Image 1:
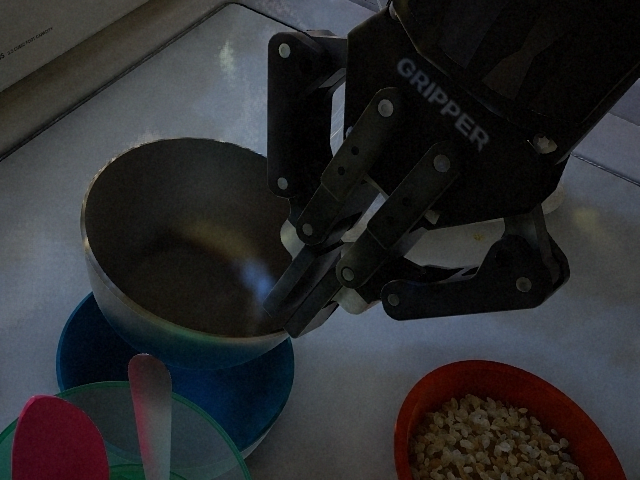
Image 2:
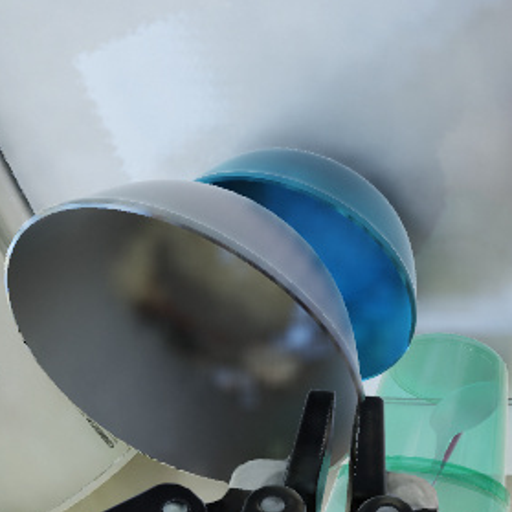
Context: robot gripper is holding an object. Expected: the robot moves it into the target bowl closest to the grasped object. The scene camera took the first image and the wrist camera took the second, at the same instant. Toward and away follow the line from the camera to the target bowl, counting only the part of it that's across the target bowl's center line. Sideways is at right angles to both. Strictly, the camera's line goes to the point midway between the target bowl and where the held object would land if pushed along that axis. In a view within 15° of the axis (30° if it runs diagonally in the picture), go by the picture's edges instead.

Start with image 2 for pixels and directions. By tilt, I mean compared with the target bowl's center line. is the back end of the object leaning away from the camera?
no

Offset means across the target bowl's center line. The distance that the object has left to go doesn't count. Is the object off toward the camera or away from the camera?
toward the camera

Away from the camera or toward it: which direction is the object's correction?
Away from the camera.

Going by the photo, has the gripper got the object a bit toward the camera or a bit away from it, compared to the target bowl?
A bit toward the camera, 7.8 mm.

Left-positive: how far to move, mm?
-20.3 mm

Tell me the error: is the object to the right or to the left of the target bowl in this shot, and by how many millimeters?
To the left, 20.3 millimeters

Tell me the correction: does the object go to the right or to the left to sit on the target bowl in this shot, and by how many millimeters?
To the right, 20.3 millimeters
